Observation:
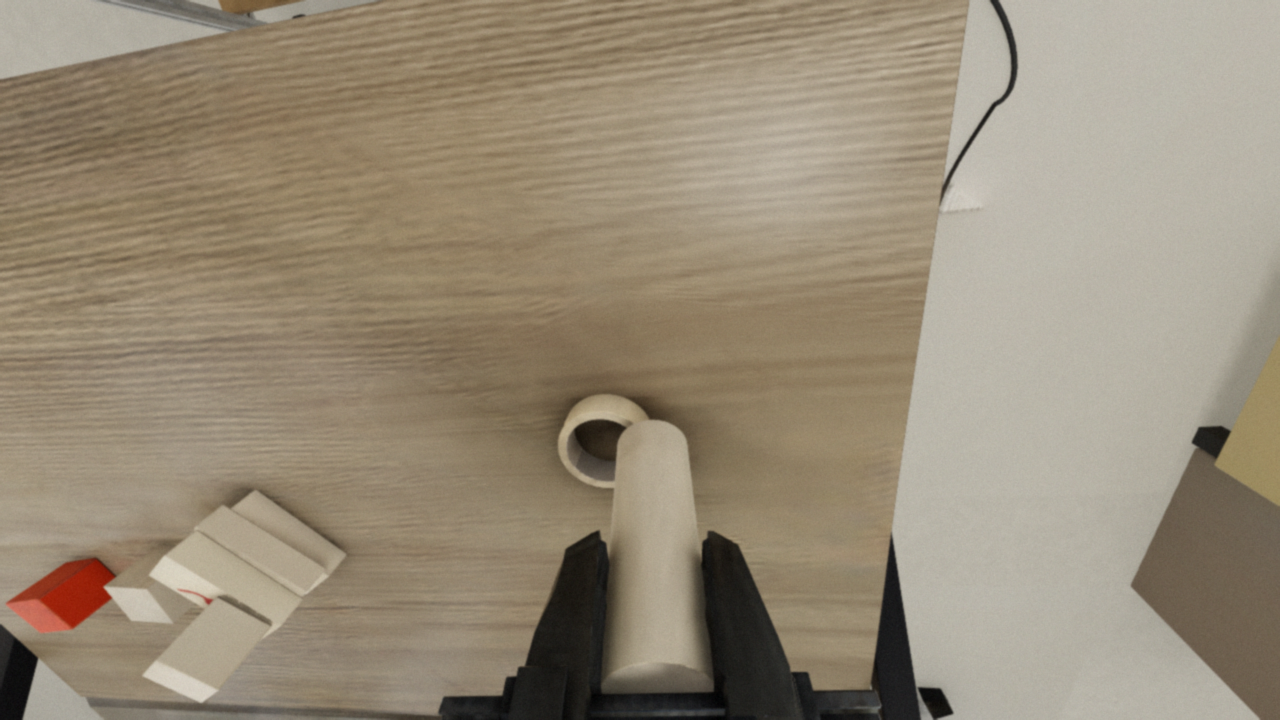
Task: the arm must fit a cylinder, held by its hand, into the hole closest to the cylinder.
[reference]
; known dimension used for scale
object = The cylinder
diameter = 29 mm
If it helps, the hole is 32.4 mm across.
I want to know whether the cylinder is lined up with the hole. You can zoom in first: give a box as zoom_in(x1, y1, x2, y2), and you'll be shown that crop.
zoom_in(440, 300, 860, 720)
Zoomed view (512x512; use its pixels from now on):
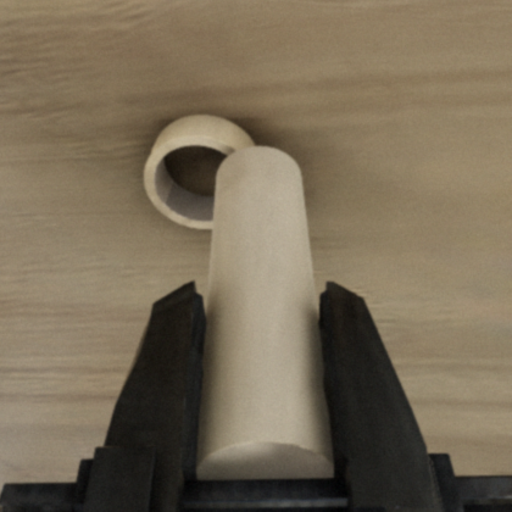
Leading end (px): (258, 179)
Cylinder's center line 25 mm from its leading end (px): (260, 234)
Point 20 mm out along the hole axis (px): (188, 223)
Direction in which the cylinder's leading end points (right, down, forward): [0.01, -0.51, 0.86]
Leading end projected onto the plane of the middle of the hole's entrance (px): (259, 174)
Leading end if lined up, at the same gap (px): (198, 189)

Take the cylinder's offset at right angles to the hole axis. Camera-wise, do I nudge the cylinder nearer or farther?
farther

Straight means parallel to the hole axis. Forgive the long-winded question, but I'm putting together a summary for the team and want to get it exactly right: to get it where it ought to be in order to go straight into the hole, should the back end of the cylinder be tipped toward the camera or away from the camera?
Toward

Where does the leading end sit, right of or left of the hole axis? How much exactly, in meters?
0.0197 m right

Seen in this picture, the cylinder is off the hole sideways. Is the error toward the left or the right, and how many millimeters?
Toward the right, 19.7 mm

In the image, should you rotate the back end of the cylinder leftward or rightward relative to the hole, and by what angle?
Leftward, 6°

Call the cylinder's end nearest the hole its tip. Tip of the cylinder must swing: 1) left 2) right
2
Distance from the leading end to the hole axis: 0.0220 m
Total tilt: 7 degrees
